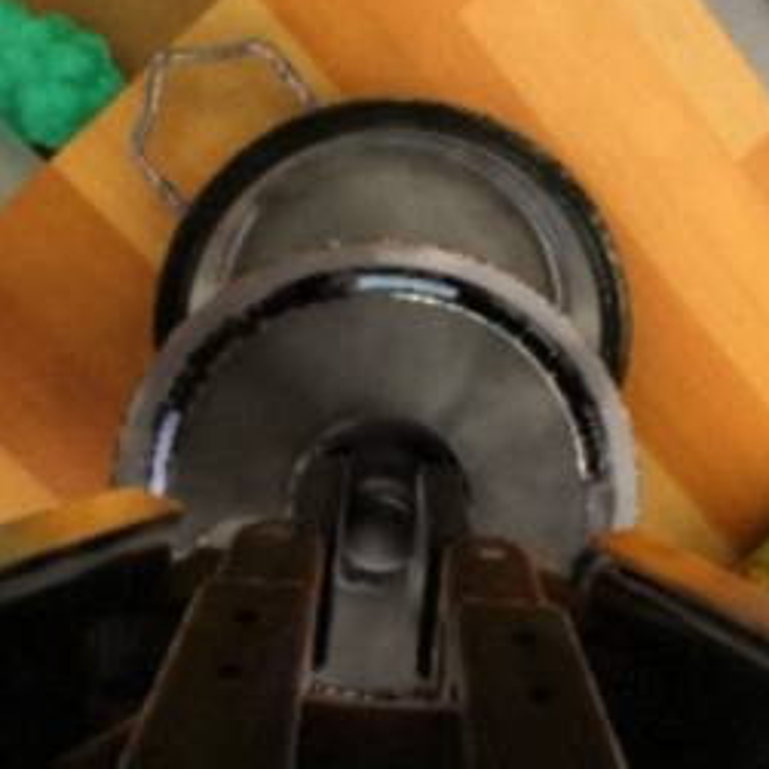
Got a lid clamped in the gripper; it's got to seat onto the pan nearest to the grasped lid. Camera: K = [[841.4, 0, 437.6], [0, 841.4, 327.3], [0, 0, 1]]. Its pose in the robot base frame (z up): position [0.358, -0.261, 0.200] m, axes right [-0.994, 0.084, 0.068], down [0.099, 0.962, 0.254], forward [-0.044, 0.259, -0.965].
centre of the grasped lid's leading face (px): (380, 497)
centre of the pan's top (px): (396, 344)
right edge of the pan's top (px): (633, 336)
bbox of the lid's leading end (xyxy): [153, 273, 602, 705]
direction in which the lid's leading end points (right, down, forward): [-0.06, -0.14, 0.99]
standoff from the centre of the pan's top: 20 mm
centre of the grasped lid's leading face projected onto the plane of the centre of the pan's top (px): (380, 457)
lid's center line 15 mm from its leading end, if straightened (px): (380, 535)
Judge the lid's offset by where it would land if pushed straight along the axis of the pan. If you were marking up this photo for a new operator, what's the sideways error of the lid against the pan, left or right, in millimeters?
Left, 4 mm
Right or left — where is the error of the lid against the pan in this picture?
Left
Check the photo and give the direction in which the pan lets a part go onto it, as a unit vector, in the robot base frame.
[0.00, 0.00, -1.00]
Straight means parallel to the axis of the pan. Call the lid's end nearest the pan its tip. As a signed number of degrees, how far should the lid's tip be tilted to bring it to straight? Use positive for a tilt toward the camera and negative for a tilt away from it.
+7°
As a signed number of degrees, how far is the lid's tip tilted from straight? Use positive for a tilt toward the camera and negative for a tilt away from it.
-7°
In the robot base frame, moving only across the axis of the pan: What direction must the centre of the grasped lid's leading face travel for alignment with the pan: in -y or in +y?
-y
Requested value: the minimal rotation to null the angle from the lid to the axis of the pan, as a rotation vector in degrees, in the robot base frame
[-7, 0, 0]
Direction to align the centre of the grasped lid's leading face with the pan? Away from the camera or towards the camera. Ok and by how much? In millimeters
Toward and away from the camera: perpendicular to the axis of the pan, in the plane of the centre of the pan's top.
towards, 26 mm
